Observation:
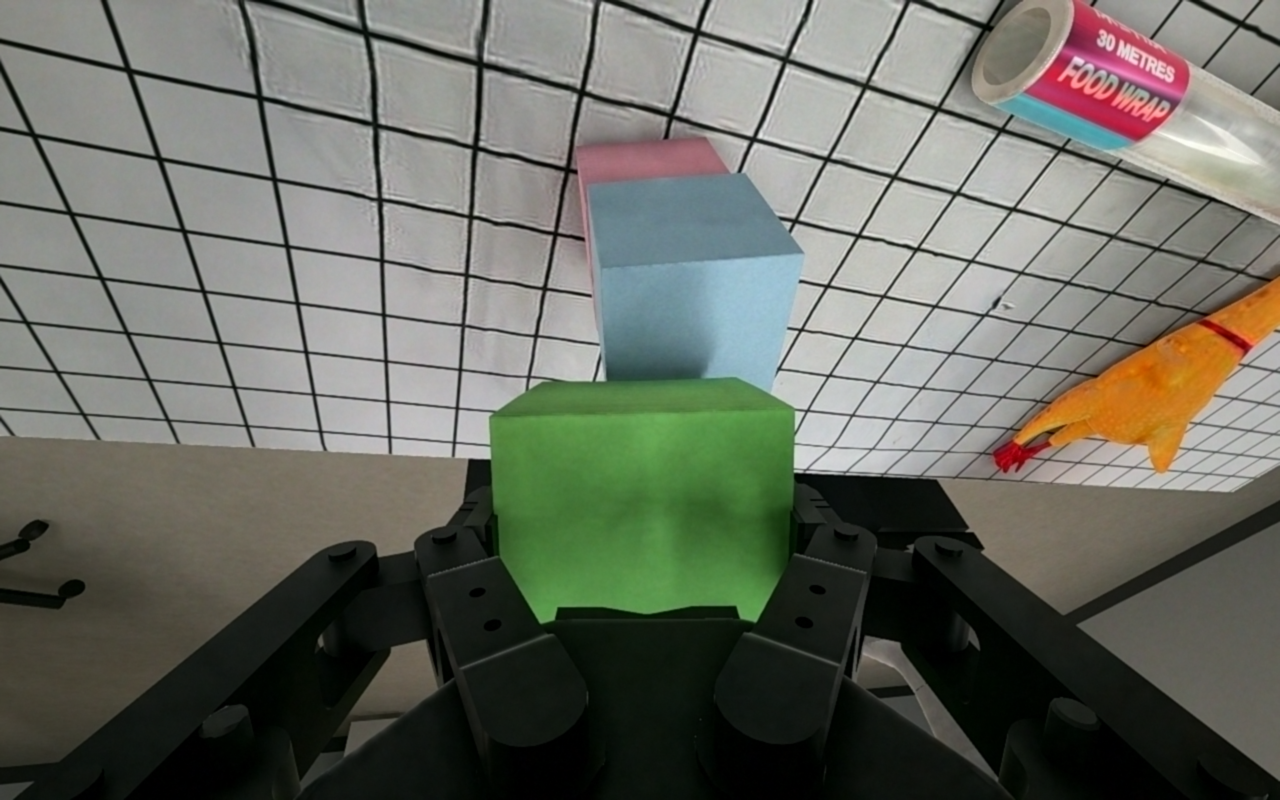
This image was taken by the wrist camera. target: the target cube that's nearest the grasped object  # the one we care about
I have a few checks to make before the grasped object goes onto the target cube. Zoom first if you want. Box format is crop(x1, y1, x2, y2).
crop(350, 90, 930, 670)
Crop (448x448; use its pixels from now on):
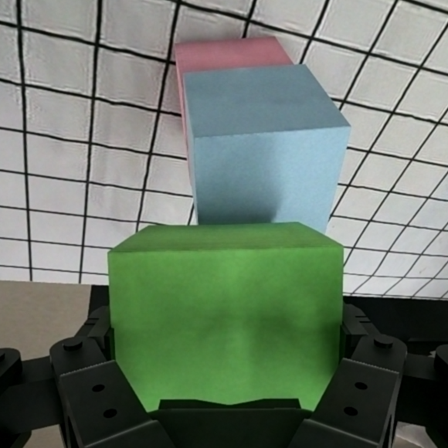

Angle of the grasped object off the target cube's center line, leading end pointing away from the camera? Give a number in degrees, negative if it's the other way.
37.1

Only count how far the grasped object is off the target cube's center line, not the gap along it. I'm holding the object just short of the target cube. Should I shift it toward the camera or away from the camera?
I should shift it toward the camera.

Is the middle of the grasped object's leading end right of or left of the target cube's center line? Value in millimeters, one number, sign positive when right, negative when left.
-32

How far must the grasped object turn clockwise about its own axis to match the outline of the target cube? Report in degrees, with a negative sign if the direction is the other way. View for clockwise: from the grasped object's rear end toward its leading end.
-2.2
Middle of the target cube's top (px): [267, 198]
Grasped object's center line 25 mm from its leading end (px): [225, 310]
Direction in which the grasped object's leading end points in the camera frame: [-0.02, -0.15, 0.99]
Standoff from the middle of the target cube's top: 31 mm
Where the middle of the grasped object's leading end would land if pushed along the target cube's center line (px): [216, 249]
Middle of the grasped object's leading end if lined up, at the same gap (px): [283, 241]
